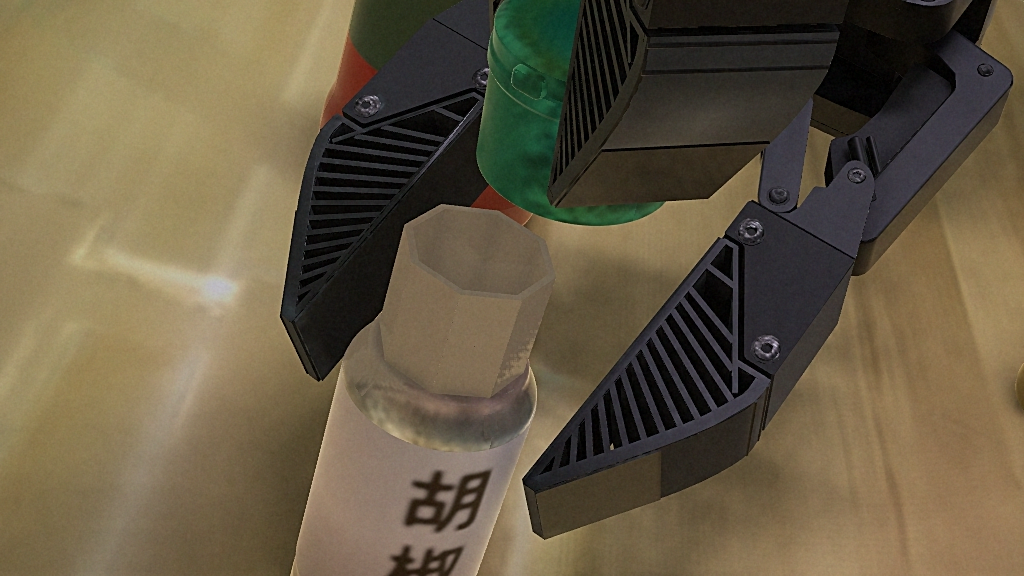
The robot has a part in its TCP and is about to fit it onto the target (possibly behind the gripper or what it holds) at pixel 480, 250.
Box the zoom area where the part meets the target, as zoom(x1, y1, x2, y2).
zoom(320, 40, 780, 500)
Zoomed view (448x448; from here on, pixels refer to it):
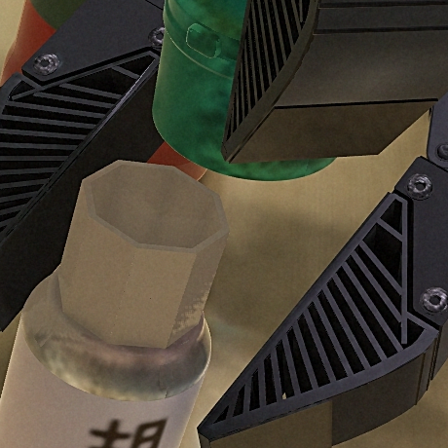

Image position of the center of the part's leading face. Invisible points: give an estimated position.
(248, 123)

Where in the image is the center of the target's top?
(156, 205)

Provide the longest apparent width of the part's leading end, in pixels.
194

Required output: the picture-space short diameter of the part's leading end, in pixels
108

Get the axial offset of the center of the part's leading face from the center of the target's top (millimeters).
22.4

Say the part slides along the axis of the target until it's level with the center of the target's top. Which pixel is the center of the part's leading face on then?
(214, 226)

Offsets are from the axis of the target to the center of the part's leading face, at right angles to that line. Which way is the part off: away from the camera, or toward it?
toward

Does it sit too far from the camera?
No.

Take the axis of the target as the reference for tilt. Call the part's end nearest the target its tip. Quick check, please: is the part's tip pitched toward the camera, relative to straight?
No

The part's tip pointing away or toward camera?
away
